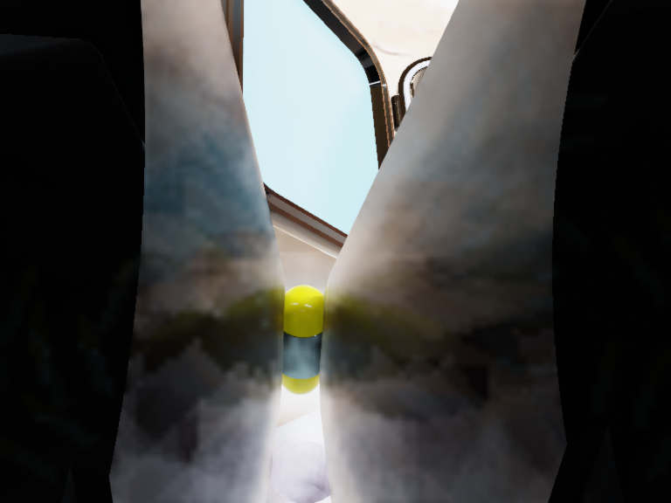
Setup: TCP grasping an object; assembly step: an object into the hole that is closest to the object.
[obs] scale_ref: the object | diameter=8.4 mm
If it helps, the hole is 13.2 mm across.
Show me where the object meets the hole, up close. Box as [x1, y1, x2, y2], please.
[130, 163, 470, 503]
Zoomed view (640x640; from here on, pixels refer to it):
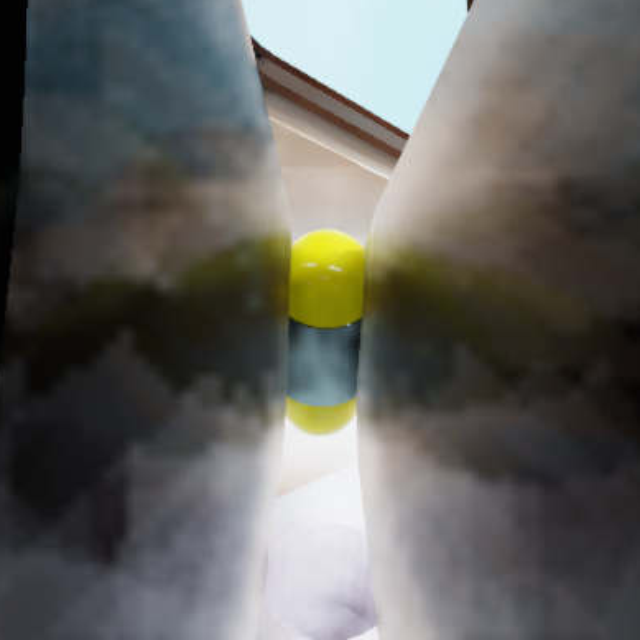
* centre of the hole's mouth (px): (328,578)
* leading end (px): (319,423)
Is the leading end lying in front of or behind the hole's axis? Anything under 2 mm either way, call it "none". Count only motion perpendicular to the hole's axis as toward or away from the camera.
behind
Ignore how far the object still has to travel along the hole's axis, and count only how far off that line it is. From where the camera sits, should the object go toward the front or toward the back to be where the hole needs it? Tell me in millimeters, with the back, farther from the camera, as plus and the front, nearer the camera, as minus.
-7 mm
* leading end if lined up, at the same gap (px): (338,485)
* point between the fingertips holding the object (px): (320,304)
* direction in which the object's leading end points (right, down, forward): [-0.07, 0.85, 0.52]
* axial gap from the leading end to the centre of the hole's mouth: 0.013 m
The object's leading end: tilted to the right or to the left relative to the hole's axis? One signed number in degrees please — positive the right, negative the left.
1.3
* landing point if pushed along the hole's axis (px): (311,516)
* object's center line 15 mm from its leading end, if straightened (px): (329,301)
